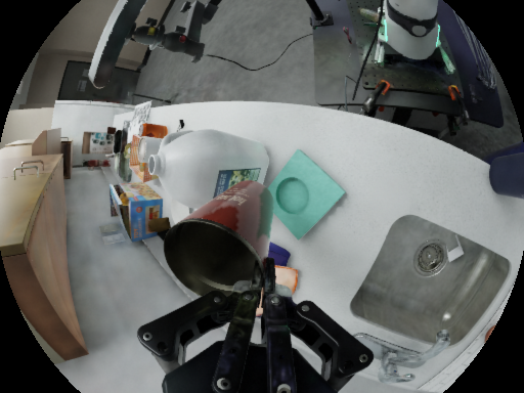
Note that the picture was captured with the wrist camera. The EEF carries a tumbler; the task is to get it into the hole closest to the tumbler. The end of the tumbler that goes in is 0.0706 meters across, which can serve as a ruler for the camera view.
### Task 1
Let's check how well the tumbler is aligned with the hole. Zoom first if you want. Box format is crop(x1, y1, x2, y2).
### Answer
crop(90, 60, 370, 340)
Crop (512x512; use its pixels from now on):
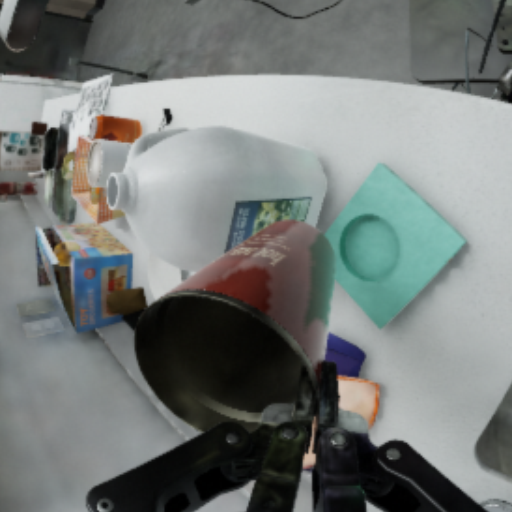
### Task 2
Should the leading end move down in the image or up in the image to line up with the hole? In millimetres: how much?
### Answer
Down, 1.0 mm
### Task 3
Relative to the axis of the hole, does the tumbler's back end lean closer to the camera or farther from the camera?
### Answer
Closer
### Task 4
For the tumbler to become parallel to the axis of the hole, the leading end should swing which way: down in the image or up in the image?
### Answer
Down
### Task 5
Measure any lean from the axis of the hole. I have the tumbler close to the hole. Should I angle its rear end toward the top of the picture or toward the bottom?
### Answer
Top
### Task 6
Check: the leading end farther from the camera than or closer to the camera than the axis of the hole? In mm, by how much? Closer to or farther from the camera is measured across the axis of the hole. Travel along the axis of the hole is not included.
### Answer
Unclear from this view: somewhere between 7.0 mm closer and 4.0 mm farther. I'd look again from closer, or from another side.
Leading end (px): [292, 261]
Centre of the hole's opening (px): [368, 248]
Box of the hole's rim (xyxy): [339, 214, 400, 281]
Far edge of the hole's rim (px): [340, 253]
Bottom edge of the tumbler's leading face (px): [304, 300]
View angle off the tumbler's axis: 26°
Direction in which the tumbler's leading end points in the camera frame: [0.18, -0.34, 0.92]
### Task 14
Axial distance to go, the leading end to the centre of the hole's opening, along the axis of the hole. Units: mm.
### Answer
Can't tell exactly at this size: about 121 to 160 mm. A closer look would settle it.
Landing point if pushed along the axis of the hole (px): [368, 247]
